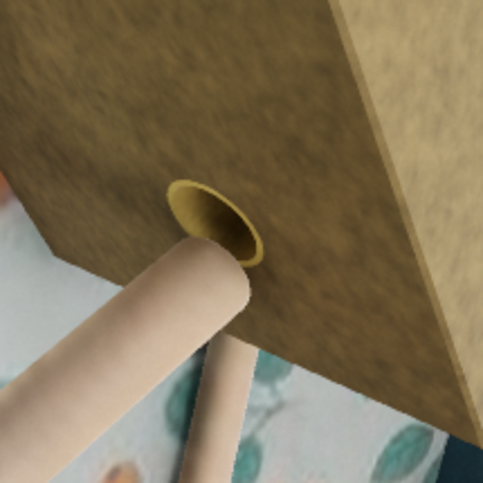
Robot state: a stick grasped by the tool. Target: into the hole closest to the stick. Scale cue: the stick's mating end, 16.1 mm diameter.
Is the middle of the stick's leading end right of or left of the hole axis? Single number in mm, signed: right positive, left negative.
+6.3
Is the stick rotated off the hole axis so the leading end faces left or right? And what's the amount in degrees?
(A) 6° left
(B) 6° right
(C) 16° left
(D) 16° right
B
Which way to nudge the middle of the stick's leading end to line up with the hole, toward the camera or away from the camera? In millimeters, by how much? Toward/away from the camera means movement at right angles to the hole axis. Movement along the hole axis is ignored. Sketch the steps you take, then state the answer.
Leading end at (226,261), hole at (213,223)
Gap along the axis ≈ 2.1 mm
Pushed straight in, it lands at (233,253)
Its miss has a component of 9.6 px away from the camera
Scale that way ≈ 2.45 px/mm
Offset = 9.6 / 2.45 = 3.9 mm
Answer: toward, 3.9 mm
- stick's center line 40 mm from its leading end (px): (65,399)
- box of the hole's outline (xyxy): [172, 185, 256, 261]
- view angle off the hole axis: 63°
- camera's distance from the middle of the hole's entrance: 14.4 cm
